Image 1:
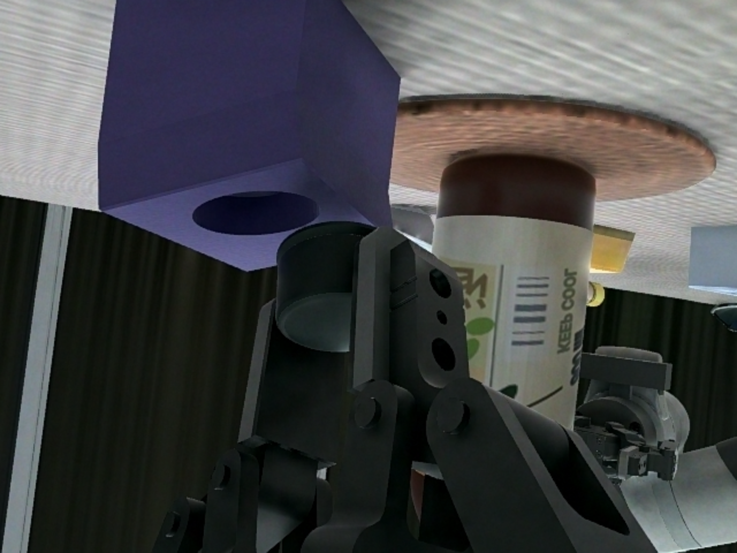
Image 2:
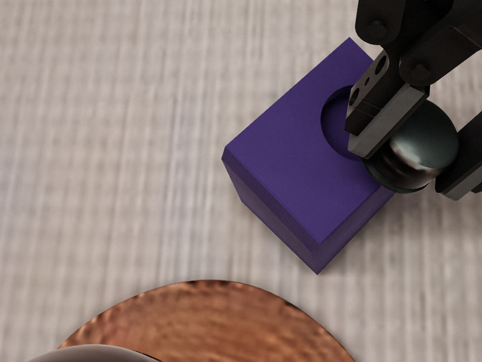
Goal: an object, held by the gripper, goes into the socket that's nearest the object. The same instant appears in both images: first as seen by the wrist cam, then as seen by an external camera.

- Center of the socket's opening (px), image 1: (257, 215)
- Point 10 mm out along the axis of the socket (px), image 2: (368, 113)
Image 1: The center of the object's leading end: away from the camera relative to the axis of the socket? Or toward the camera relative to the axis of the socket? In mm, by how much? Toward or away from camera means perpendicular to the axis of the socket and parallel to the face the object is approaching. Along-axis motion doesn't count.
Toward, 1.7 mm
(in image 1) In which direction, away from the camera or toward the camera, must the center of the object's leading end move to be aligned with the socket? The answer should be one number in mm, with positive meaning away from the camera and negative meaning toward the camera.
1.7
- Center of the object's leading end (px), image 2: (395, 155)
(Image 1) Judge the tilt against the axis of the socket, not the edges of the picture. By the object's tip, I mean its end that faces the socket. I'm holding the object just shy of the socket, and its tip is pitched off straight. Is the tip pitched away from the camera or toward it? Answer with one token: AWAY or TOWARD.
AWAY
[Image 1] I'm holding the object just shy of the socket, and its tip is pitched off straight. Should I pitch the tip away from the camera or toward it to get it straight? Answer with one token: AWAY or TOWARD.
TOWARD
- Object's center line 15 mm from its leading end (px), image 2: (419, 134)
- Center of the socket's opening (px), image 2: (360, 122)
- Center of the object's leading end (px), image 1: (339, 259)
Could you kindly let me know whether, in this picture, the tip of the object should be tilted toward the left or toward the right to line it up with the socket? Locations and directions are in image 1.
The tip should be tilted toward the left.
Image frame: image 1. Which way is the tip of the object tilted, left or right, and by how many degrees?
Right, 6 degrees
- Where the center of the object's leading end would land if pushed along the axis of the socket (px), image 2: (384, 166)
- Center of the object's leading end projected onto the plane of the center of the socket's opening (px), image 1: (334, 206)
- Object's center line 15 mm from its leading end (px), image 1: (340, 314)
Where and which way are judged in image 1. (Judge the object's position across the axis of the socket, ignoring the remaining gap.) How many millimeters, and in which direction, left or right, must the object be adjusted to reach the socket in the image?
18.5 mm, left
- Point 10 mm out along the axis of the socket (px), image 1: (260, 254)
